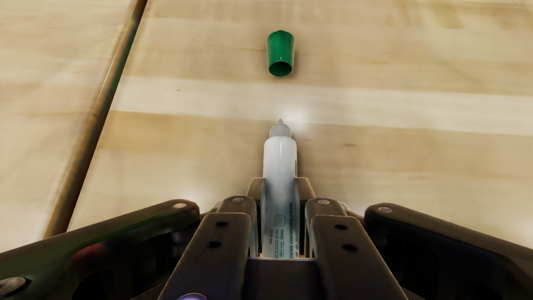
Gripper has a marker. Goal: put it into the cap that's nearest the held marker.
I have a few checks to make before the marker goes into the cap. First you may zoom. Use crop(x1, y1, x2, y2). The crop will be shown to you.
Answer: crop(170, 20, 350, 200)
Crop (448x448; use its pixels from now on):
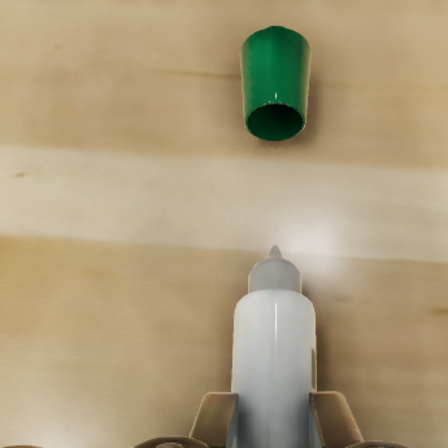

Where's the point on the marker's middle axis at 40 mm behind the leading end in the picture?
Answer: (273, 413)

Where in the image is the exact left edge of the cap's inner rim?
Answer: (246, 122)

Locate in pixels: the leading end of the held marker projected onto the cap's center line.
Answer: (274, 242)

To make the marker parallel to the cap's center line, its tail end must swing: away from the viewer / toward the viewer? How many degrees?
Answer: Away, 3 degrees

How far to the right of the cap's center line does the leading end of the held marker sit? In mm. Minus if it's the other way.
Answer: 0.3

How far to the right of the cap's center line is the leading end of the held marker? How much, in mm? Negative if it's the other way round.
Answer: 0.3

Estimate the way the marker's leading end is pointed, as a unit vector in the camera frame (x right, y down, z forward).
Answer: [0.03, -0.91, 0.42]

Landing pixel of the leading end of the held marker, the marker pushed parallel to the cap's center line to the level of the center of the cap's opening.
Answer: (276, 128)

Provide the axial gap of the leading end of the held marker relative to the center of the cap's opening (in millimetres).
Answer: 33.3 mm

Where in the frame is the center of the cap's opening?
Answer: (274, 122)

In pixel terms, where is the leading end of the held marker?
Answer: (275, 246)

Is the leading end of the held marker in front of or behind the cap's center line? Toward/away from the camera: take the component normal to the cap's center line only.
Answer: Behind

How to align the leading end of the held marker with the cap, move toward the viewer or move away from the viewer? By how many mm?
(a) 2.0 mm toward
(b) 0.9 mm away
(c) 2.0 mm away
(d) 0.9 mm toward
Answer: a

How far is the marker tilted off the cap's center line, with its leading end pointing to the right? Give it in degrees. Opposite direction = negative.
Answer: 0
